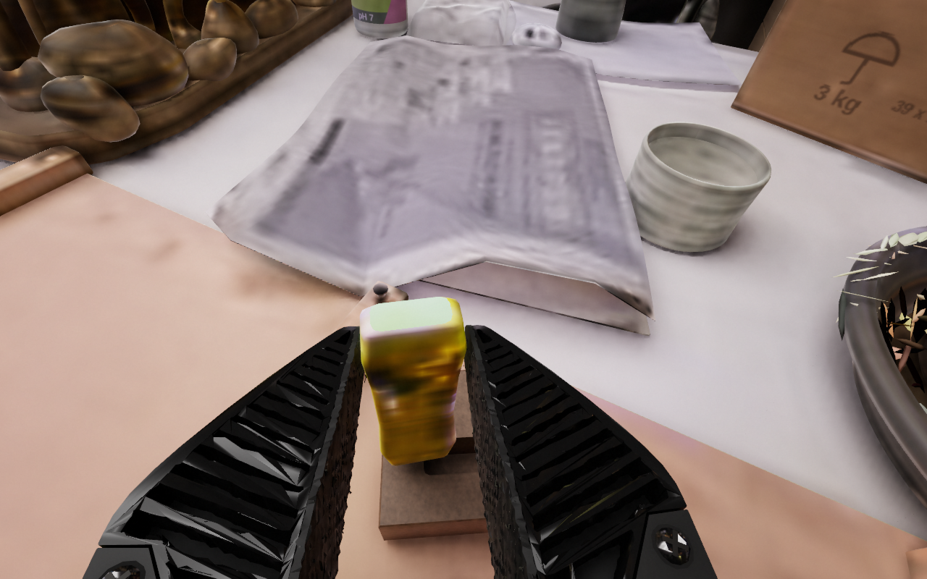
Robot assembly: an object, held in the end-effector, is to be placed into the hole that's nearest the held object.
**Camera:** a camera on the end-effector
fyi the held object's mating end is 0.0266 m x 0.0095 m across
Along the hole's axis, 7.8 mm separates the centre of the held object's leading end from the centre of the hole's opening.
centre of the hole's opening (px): (462, 454)
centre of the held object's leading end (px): (418, 450)
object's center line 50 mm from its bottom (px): (416, 401)
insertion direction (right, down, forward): [-0.06, 0.65, 0.76]
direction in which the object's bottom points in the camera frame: [-0.07, 0.59, 0.80]
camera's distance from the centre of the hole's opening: 18.1 cm
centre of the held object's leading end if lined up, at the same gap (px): (463, 447)
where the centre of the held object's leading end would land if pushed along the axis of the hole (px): (419, 457)
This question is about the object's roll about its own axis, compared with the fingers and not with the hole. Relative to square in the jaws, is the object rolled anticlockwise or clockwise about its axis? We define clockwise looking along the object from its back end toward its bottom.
anticlockwise
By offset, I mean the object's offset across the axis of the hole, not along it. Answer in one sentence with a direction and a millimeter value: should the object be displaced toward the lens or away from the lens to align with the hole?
It should be displaced 1.8 mm away from the lens.
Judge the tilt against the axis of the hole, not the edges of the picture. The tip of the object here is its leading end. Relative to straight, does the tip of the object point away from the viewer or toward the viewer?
away
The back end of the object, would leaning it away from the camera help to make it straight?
Yes
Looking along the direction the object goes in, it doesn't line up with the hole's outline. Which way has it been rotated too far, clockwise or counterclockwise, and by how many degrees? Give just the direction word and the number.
counterclockwise 7
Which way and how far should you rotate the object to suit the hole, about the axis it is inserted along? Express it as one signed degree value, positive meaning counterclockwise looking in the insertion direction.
-7°
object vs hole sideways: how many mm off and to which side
17.1 mm, left
